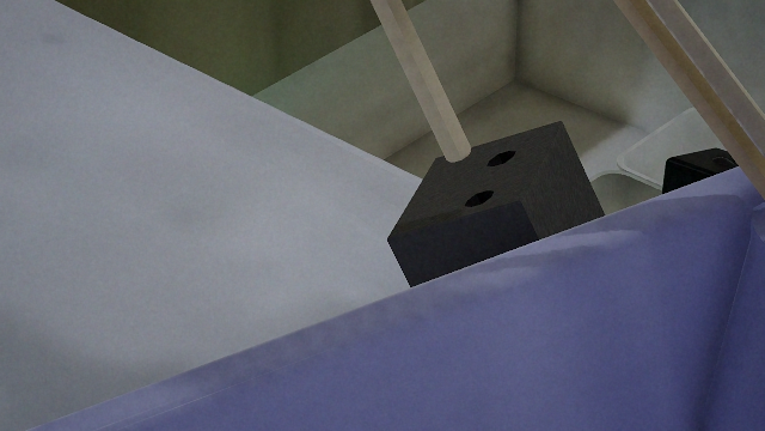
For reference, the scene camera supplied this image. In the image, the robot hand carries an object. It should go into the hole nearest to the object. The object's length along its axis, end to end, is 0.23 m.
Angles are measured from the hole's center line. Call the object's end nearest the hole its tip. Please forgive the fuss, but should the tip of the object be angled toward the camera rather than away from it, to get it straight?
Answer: No
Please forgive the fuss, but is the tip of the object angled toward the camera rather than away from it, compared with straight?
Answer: Yes
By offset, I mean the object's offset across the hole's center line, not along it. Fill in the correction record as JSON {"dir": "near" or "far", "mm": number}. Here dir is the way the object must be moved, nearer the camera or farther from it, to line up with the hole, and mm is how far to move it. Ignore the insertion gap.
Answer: {"dir": "far", "mm": 5.2}
